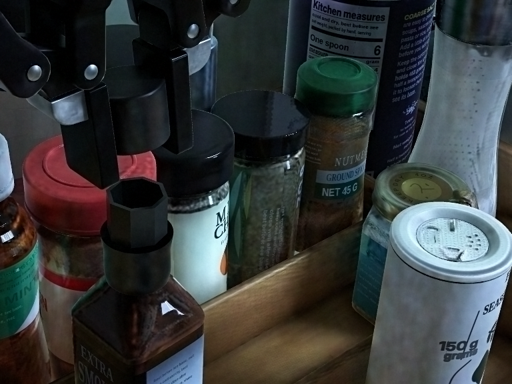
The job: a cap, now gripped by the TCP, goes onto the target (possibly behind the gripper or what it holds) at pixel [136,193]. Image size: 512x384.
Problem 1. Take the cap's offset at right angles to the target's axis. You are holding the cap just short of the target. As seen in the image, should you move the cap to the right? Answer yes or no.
Yes
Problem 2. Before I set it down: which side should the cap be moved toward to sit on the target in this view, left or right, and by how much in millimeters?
Right, 1.4 millimeters
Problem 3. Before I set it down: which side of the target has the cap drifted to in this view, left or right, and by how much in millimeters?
Left, 1.4 millimeters
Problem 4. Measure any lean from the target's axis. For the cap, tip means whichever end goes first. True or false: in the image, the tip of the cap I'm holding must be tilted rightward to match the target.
False
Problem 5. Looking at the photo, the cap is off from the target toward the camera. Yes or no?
No
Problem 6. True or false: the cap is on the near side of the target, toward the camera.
False
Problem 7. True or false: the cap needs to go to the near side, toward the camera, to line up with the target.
True
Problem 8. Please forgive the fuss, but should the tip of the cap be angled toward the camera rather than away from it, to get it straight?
No
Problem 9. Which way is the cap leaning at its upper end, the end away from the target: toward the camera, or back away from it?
Back away from it
